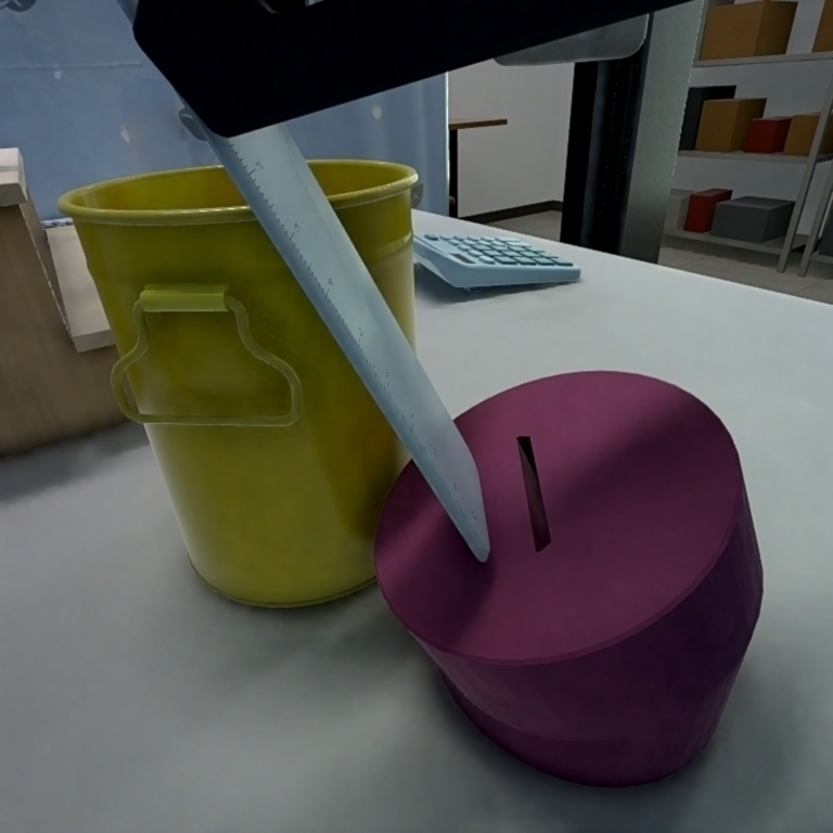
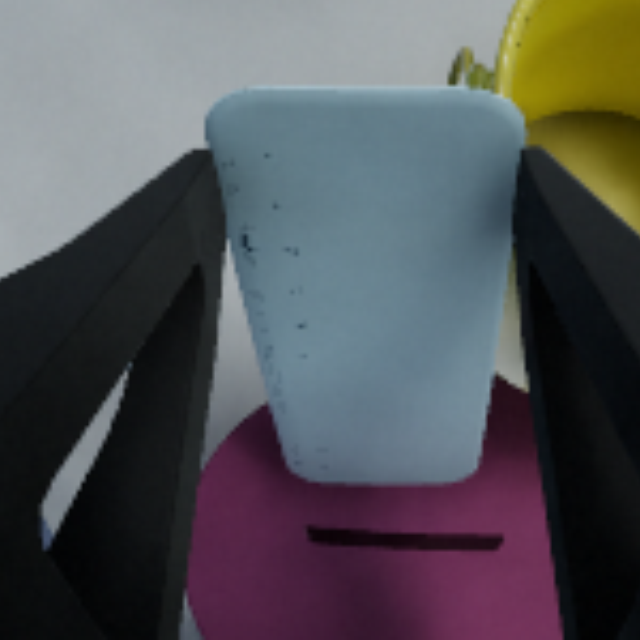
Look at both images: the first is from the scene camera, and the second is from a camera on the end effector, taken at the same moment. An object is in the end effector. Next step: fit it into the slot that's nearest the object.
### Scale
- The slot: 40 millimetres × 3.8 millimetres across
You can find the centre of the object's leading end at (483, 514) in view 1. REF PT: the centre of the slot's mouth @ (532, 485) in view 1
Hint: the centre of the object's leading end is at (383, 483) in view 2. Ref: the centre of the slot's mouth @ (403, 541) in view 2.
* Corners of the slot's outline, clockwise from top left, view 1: (516, 437), (529, 433), (552, 547), (535, 552)
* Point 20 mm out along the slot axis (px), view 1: (502, 427)
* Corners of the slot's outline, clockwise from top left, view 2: (304, 525), (503, 535), (503, 551), (302, 542)
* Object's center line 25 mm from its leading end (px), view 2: (380, 438)
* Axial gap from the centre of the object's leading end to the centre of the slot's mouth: 1 mm
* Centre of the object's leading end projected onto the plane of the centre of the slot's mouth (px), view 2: (383, 484)
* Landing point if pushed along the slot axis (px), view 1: (484, 515)
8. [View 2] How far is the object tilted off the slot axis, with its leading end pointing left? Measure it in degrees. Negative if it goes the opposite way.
1.2
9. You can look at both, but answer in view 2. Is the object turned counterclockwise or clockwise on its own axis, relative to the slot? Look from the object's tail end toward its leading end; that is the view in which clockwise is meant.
Counterclockwise
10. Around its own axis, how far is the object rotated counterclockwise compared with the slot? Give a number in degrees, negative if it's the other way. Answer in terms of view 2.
3.6
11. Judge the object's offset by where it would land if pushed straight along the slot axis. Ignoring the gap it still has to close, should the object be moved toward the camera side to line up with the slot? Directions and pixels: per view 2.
Yes
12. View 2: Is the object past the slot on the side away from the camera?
Yes
